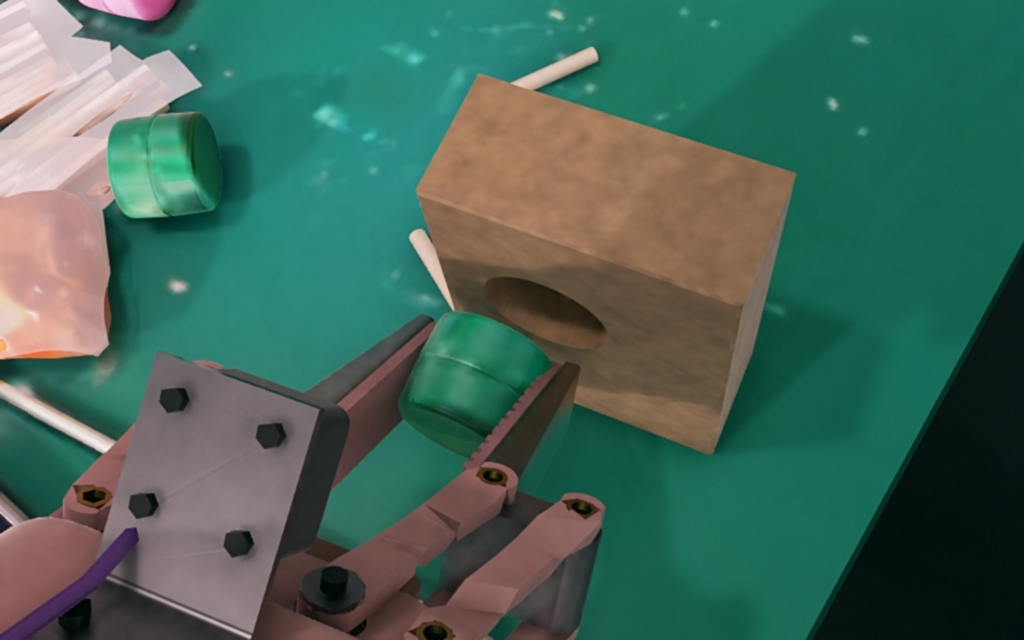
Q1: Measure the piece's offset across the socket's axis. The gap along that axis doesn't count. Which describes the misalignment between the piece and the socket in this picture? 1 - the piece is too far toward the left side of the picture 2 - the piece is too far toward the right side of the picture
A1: 1

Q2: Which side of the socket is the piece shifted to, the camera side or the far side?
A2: The far side, 5.5 mm.
